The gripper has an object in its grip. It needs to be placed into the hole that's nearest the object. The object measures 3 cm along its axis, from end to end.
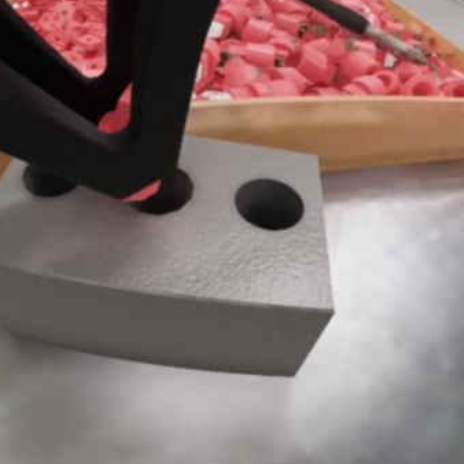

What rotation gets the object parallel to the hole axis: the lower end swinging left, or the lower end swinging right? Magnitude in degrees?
right, 15 deg
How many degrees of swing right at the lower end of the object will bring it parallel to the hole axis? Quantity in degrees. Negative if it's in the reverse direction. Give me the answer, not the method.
15
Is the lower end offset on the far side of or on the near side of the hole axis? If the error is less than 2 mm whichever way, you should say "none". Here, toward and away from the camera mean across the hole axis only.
none
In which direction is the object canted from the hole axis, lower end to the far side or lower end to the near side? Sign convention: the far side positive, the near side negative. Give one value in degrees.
-4
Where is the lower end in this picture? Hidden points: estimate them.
(124, 178)
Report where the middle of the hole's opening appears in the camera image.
(157, 187)
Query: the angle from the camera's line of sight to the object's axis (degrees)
52 deg
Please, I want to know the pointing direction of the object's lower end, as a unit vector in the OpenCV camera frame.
[-0.46, 0.74, 0.49]
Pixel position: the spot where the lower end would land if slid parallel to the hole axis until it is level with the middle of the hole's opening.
(125, 190)
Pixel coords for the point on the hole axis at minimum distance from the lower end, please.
(157, 174)
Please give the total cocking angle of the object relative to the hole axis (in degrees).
15 deg
